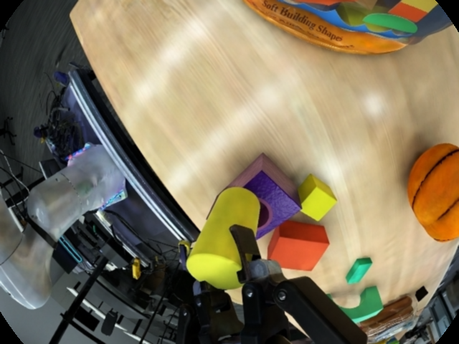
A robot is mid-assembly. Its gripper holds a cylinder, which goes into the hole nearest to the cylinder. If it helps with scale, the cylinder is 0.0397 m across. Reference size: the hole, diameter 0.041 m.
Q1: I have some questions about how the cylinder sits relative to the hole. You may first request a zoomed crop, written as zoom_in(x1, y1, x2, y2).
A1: zoom_in(140, 130, 330, 320)
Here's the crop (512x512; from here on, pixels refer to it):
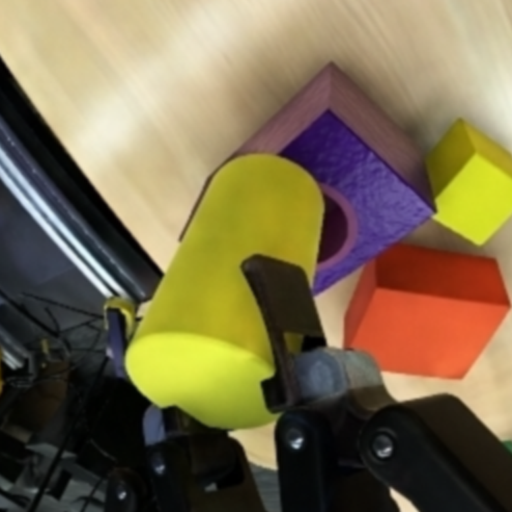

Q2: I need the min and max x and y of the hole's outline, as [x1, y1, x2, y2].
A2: [247, 186, 348, 266]

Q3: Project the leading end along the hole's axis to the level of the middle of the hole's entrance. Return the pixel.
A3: (274, 171)

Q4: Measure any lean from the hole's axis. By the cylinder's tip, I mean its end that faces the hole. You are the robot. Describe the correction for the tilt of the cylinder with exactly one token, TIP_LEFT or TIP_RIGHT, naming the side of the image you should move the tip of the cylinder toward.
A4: TIP_LEFT

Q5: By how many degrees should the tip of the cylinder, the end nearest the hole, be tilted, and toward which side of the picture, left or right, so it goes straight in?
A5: 2° to the left

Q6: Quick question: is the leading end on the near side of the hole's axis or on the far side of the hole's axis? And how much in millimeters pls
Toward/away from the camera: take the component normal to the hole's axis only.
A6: Near side, 25 mm

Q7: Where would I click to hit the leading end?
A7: (266, 202)

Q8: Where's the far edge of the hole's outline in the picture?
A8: (289, 265)

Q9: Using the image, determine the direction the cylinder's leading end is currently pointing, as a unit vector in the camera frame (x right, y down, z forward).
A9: [0.22, -0.43, 0.88]

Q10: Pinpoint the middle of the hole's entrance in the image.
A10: (297, 228)

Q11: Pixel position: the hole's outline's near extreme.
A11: (306, 187)

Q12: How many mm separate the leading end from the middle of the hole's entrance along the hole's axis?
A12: 21 mm

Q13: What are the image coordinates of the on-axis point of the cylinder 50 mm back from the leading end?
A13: (231, 310)
